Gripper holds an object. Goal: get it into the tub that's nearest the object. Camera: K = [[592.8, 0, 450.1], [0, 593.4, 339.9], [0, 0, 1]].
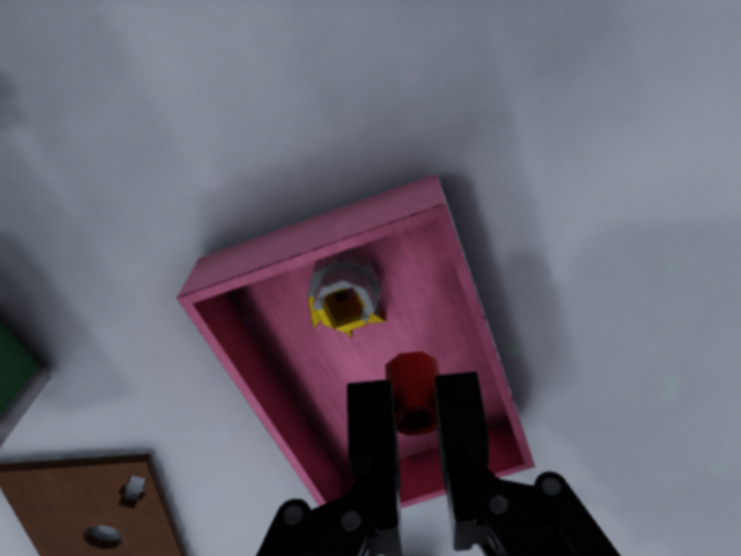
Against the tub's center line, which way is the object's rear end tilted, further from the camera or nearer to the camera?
further
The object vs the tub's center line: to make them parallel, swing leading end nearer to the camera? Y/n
no
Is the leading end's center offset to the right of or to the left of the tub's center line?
right
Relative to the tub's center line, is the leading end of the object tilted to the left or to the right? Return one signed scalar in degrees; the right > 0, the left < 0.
-0.5
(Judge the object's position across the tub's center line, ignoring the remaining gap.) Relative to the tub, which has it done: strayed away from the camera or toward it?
toward
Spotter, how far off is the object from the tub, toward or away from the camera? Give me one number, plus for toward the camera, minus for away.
+27.9 mm
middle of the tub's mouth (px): (380, 394)
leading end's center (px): (427, 375)
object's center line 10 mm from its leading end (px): (431, 410)
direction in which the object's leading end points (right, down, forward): [-0.12, -0.75, 0.65]
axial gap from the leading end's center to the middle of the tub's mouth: 29.6 mm
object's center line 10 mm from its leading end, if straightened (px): (430, 402)
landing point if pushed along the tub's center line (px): (418, 311)
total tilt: 15.9°
